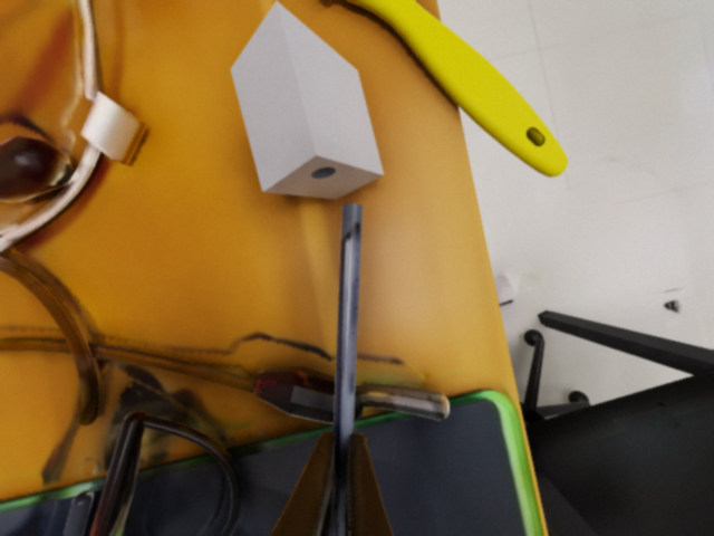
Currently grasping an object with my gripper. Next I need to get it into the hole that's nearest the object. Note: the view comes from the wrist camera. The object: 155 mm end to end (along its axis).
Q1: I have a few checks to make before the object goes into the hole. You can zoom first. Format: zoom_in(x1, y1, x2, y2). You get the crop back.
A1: zoom_in(260, 140, 410, 290)
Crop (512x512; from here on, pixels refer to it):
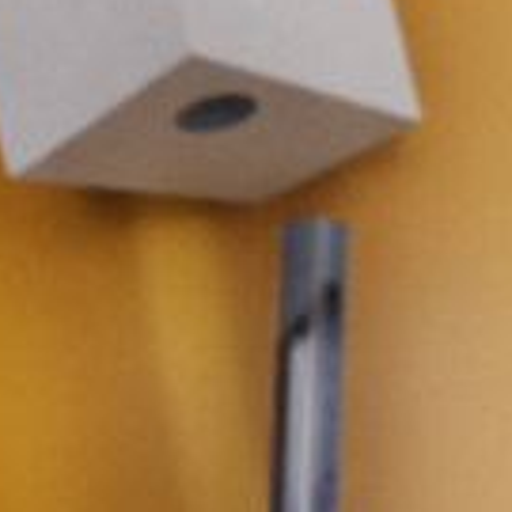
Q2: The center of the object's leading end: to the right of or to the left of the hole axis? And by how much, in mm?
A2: 6.7 mm right
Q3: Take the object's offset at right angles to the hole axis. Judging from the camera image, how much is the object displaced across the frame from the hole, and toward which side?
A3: 6.7 mm toward the right
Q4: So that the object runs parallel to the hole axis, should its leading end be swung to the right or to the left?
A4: left
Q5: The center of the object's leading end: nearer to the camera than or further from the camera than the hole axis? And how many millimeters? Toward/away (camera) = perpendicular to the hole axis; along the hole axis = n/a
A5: 0.1 mm further
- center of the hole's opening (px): (216, 114)
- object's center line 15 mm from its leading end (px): (308, 374)
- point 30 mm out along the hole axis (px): (291, 404)
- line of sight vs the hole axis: 68.3 degrees
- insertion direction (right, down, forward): [-0.25, -0.97, -0.02]
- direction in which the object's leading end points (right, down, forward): [0.04, -1.00, -0.02]
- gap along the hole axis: 13.1 mm
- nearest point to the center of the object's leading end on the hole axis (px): (249, 241)
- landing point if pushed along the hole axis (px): (281, 97)
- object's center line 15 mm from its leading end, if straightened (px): (350, 370)
